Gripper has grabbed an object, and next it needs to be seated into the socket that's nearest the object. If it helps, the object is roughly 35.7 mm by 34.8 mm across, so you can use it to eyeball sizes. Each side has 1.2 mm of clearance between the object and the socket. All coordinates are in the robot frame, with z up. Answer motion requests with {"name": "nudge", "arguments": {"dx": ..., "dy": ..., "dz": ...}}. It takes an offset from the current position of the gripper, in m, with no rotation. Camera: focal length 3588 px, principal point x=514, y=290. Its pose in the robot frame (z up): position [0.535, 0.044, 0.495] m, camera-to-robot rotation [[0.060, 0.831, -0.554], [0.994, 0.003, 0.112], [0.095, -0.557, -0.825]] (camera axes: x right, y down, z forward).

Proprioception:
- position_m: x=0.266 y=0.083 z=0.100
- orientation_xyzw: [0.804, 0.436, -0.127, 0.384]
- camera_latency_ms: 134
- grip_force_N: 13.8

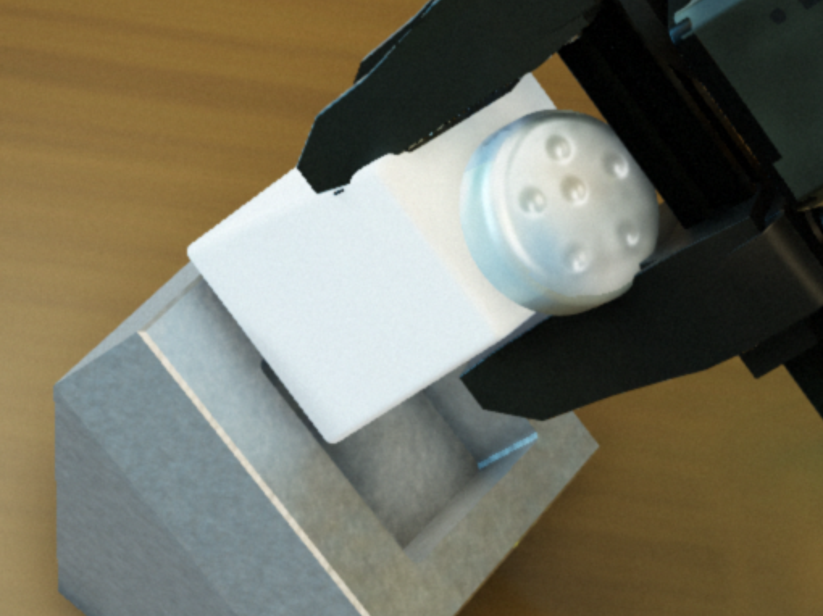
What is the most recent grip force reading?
13.8 N
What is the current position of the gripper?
x=0.266 y=0.083 z=0.100
